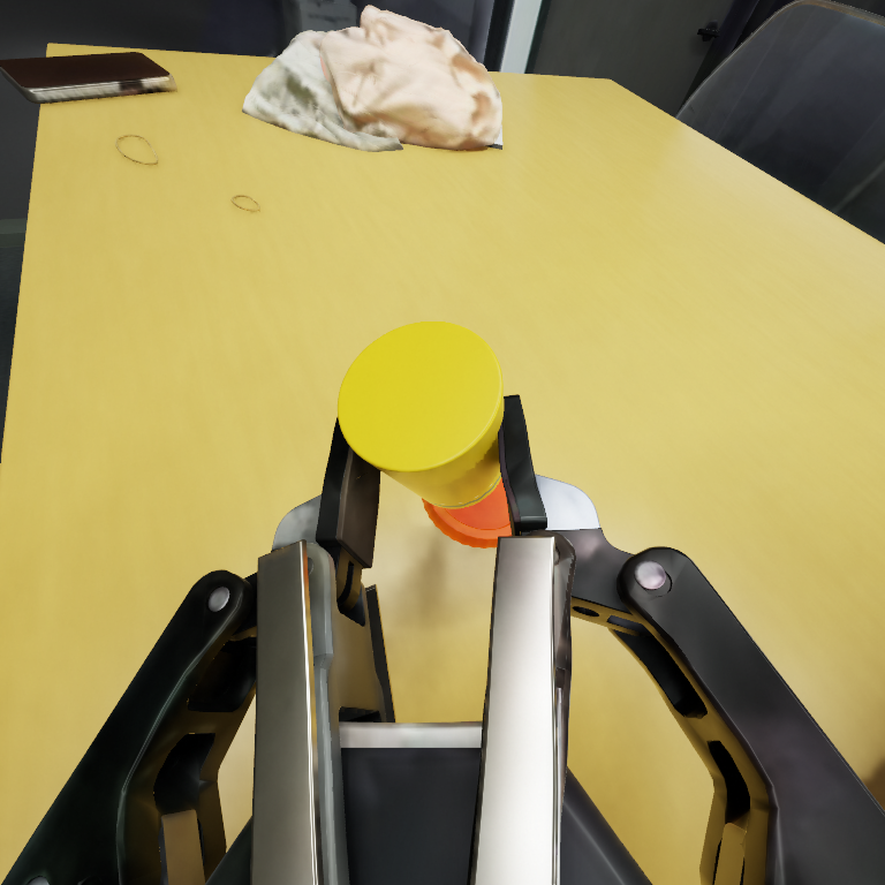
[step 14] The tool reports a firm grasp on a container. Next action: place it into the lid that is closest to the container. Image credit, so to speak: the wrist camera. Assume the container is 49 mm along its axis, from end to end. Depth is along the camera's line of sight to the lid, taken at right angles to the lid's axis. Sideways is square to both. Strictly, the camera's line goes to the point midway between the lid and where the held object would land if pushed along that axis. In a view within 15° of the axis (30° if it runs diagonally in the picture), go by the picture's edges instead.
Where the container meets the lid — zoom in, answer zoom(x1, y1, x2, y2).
zoom(310, 370, 630, 690)
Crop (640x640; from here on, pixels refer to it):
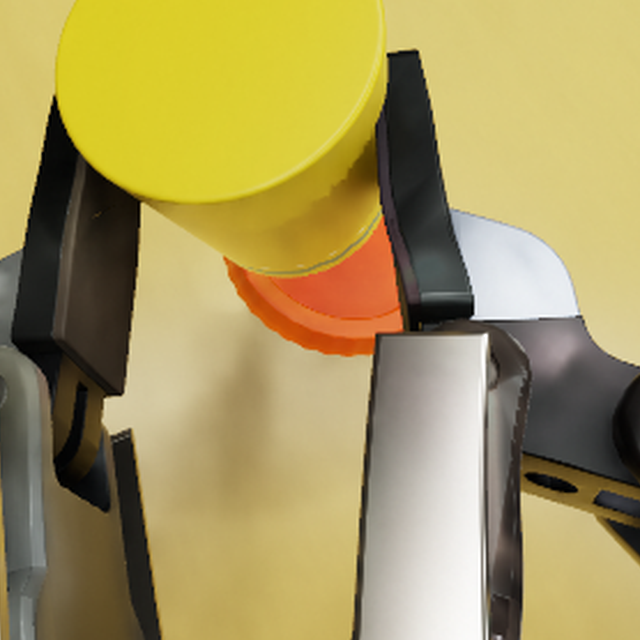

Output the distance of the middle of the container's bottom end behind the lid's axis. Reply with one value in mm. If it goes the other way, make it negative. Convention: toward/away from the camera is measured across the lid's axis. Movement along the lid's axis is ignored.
-12.7

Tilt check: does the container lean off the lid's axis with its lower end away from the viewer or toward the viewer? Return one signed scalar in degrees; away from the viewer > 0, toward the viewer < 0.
19.2
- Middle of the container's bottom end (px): (291, 181)
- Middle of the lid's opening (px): (343, 230)
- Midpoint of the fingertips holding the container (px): (248, 104)
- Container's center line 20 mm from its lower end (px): (265, 135)
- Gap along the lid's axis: 28.1 mm
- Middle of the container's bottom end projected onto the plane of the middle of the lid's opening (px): (266, 255)
